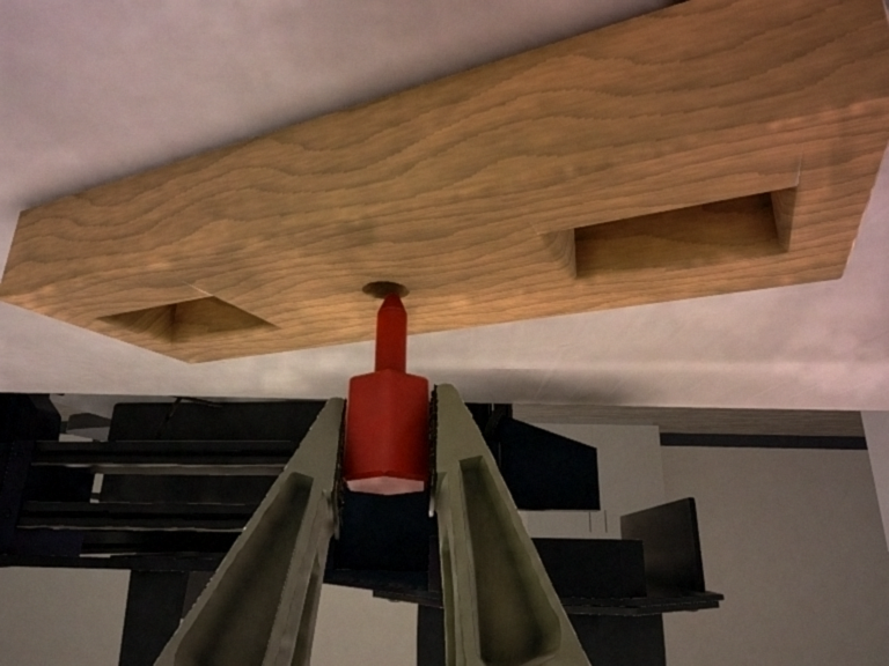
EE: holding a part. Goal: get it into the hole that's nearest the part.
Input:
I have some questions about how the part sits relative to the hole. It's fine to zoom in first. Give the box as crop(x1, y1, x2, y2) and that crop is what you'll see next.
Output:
crop(300, 280, 460, 440)
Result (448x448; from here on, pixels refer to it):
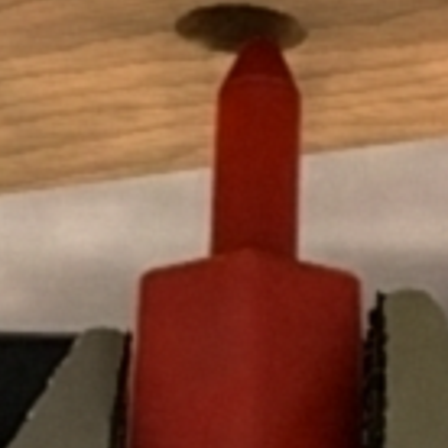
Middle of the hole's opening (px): (241, 30)
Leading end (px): (261, 44)
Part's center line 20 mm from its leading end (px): (253, 267)
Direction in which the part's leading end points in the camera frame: [-0.01, -0.90, 0.44]
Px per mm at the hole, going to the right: 12.1
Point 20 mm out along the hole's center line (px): (228, 261)
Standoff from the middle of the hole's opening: 1.2 mm
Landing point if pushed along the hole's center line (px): (261, 31)
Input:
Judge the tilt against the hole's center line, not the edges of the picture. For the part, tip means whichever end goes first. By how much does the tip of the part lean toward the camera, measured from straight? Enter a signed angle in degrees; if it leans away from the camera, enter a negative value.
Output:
-7°
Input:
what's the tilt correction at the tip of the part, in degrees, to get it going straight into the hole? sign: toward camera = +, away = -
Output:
+7°
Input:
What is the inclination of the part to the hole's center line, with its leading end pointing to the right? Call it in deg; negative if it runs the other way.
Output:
-1
